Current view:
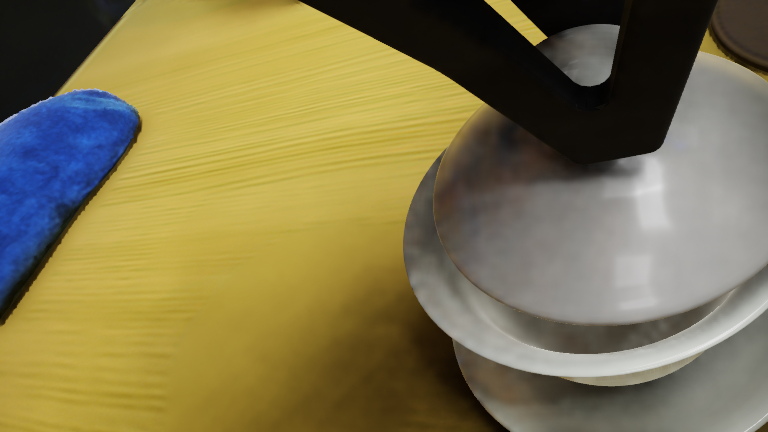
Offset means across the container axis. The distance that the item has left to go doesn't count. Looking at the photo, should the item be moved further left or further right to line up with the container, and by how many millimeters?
Further left, 5.3 mm
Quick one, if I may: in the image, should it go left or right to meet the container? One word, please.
left
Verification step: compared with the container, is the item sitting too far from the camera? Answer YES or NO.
NO
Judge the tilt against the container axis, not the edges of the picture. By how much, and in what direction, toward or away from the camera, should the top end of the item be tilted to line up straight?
3° away from the camera
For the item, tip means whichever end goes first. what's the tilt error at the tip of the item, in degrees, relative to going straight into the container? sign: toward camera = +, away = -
-3°
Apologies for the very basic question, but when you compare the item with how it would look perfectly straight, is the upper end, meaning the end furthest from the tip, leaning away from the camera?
No
